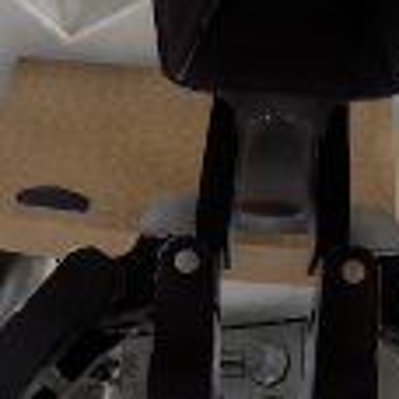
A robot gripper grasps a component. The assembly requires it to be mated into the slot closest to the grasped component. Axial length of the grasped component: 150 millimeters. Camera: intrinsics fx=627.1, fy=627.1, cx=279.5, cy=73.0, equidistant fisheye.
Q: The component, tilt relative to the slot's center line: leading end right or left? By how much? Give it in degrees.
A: 0.1° right
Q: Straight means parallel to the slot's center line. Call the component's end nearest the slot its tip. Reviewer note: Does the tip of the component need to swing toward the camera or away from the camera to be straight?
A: The tip needs to swing 8.0° toward the camera.
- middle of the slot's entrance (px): x=268, y=220
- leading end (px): x=266, y=213
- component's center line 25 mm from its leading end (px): x=268, y=188
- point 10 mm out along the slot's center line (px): x=270, y=208
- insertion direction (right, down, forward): [-0.05, 0.61, 0.79]
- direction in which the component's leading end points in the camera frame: [-0.04, 0.50, 0.87]
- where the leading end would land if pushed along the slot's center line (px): x=265, y=220
